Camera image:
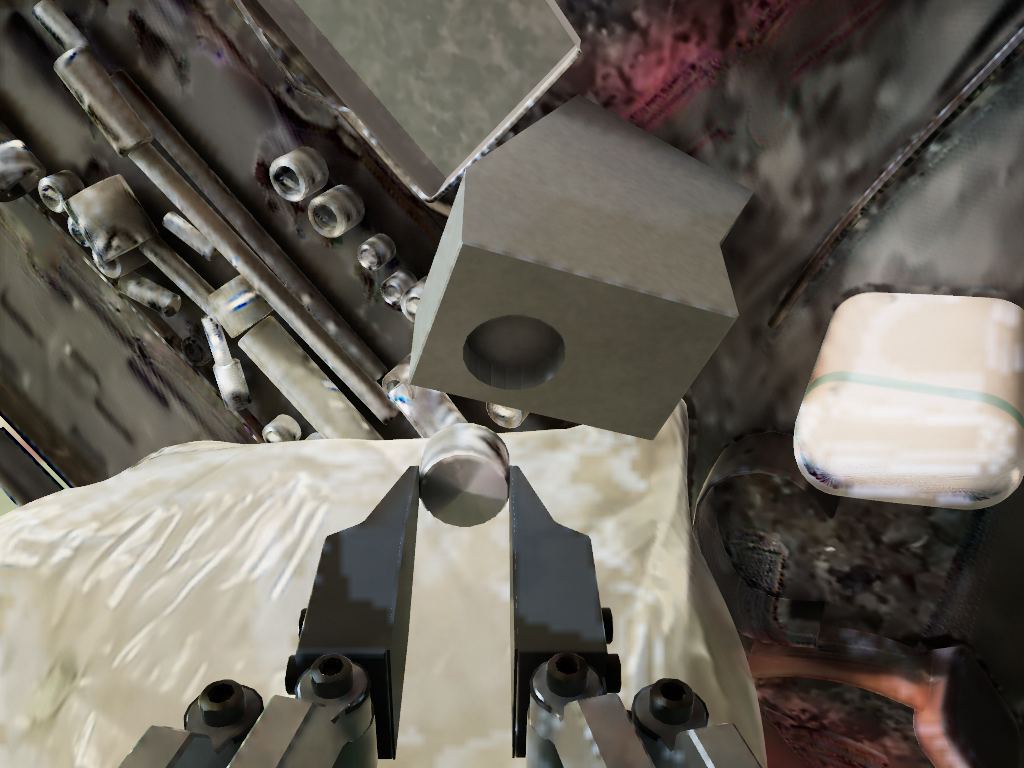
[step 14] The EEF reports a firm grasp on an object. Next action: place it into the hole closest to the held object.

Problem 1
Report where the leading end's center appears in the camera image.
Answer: (465, 459)
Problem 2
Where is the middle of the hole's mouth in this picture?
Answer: (514, 354)
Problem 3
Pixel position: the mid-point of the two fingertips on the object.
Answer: (465, 479)
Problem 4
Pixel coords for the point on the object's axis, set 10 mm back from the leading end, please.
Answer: (464, 485)
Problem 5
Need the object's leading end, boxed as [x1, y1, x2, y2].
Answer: [422, 421, 509, 495]
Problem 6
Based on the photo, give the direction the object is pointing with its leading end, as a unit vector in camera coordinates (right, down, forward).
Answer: [-0.02, -0.46, 0.89]
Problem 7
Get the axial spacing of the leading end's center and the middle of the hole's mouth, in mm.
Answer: 24.1
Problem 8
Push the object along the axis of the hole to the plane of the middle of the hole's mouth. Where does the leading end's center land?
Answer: (469, 377)
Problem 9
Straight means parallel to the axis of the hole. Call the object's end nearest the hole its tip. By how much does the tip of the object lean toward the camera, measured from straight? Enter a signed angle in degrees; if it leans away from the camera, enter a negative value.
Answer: -18°
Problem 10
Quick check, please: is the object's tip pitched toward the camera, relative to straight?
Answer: No
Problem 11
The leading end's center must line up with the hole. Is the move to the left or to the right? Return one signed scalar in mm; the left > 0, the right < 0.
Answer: -10.0
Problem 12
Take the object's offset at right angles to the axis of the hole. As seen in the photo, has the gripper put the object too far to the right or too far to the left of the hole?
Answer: It has put it too far to the left.
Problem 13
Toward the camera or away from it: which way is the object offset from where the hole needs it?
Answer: Away
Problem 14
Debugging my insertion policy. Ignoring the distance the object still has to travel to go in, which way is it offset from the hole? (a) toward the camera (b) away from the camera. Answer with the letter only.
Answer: b
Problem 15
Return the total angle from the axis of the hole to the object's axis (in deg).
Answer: 18
